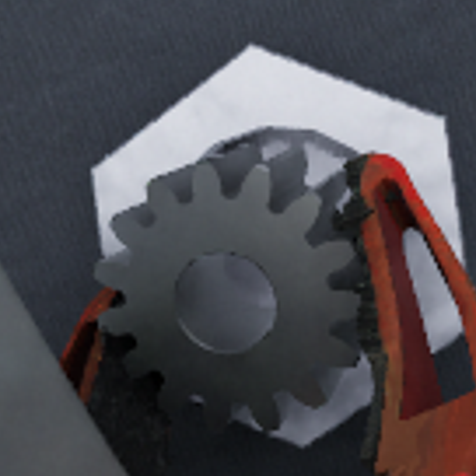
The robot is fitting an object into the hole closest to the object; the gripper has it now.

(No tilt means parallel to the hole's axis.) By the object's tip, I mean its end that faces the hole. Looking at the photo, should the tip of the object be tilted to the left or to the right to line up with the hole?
To the left.
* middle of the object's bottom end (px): (267, 264)
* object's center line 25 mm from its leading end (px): (224, 302)
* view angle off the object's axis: 20°
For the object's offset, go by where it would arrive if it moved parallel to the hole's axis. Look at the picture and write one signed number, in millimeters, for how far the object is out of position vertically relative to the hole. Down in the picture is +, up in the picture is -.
+2 mm
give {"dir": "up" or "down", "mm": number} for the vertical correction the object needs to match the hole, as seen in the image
{"dir": "up", "mm": 2}
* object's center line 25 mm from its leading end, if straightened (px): (251, 284)
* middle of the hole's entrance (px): (279, 250)
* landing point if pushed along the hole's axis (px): (269, 261)
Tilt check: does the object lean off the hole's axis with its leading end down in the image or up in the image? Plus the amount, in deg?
up, 7°
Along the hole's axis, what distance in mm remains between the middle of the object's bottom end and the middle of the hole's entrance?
Hard to tell from nearly end-on: roughly 0 to 14 mm. A look from the side would settle it.
